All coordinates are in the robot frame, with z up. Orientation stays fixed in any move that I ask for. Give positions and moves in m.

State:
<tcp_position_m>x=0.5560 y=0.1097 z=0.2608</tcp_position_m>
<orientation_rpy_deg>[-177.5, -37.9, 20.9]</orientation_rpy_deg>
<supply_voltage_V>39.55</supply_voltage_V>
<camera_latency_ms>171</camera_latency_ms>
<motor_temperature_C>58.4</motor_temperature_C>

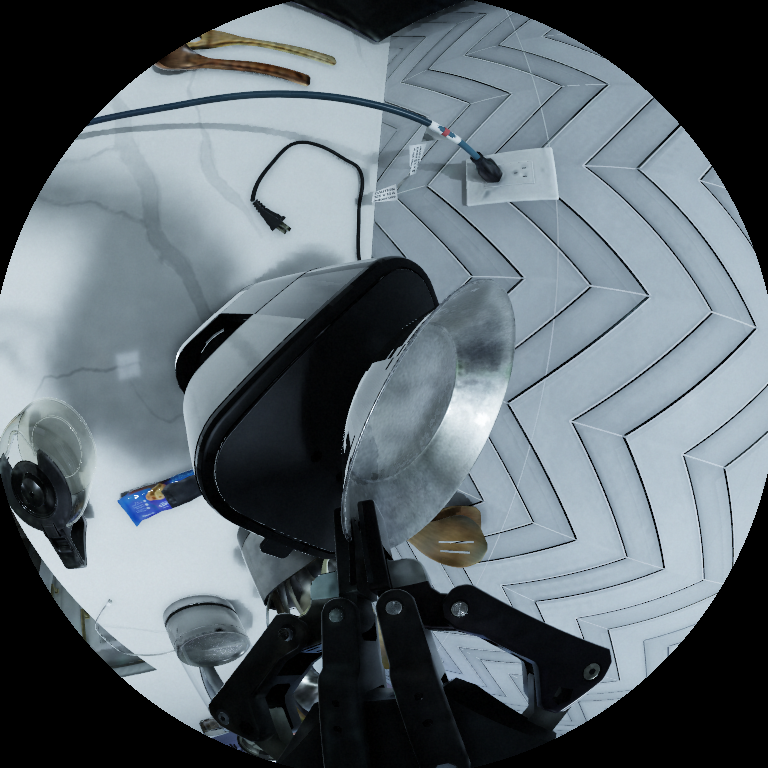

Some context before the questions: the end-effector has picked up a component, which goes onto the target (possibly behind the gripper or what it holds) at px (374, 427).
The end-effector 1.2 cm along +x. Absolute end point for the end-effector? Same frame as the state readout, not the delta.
x=0.5680 y=0.1097 z=0.2608

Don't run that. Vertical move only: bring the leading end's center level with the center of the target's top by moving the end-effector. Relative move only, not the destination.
x=0.0000 y=0.0000 z=-0.0158

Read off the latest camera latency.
171 ms
